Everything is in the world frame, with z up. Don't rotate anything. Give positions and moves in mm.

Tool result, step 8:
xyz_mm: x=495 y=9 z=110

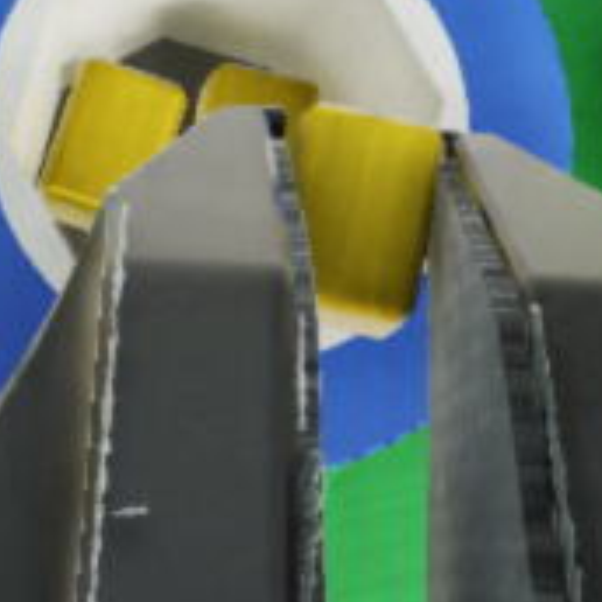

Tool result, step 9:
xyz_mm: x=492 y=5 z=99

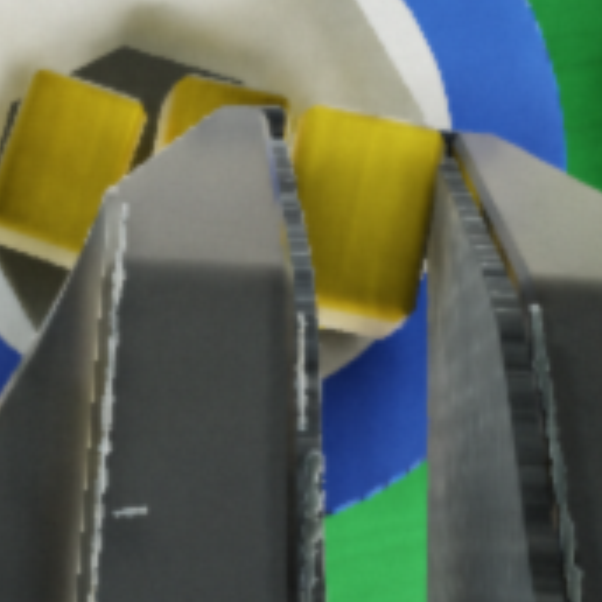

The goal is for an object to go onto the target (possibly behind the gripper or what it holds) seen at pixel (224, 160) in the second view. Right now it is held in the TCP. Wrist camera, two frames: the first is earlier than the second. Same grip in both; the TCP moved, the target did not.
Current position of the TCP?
x=492 y=5 z=99

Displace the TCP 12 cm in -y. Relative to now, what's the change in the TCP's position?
x=0 y=-120 z=0
